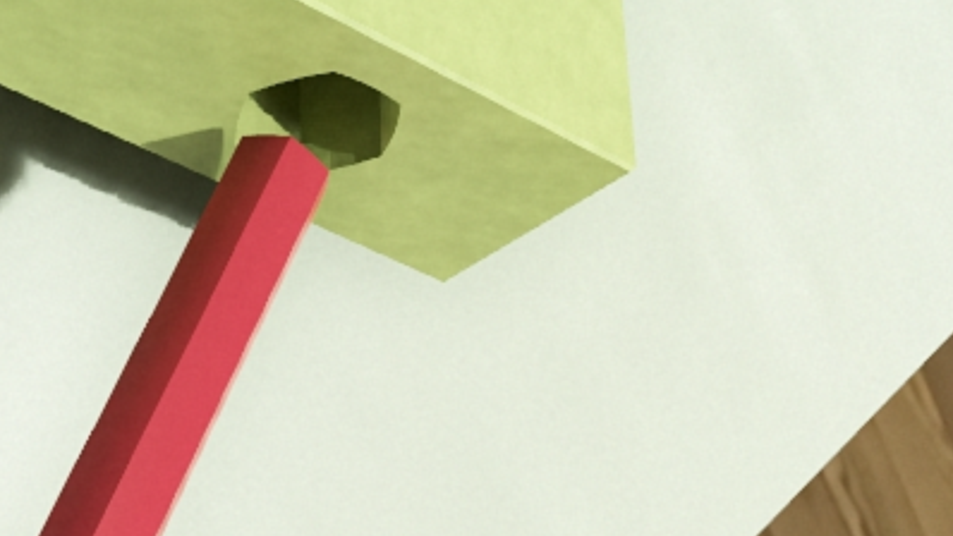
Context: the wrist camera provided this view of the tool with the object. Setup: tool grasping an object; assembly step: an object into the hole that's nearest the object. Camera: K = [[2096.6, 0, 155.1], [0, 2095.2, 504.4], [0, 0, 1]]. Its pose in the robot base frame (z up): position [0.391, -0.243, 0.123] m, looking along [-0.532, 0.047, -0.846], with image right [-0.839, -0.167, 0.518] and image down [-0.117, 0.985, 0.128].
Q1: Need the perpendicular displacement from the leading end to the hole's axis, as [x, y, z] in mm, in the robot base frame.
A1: [-1.3, -1.2, 2.8]
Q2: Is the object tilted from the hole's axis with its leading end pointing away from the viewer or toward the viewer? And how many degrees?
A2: Away, 8°
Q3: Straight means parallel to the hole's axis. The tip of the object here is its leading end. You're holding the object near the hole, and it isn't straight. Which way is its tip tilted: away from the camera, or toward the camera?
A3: away
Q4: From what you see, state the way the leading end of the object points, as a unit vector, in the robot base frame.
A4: [-0.48, -0.81, -0.32]
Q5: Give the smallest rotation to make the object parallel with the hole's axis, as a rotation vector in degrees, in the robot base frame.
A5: [6, -10, 18]
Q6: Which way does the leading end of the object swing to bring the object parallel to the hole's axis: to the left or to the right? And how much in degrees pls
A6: Left, 20°
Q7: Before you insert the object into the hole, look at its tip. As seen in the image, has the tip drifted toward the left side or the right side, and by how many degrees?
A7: The right side, 20 degrees
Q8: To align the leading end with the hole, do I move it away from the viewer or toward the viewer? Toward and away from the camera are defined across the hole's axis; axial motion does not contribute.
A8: Toward
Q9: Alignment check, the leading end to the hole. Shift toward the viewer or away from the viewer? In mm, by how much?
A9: Toward, 2 mm
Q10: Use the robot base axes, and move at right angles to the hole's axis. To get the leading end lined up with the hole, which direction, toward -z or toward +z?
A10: +z
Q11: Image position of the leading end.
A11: (280, 170)
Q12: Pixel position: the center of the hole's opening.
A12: (316, 125)
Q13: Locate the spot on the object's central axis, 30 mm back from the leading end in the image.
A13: (137, 462)
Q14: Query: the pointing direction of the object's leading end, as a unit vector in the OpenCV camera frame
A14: [0.38, -0.79, 0.49]
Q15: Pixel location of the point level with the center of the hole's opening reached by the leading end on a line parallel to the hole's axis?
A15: (281, 137)
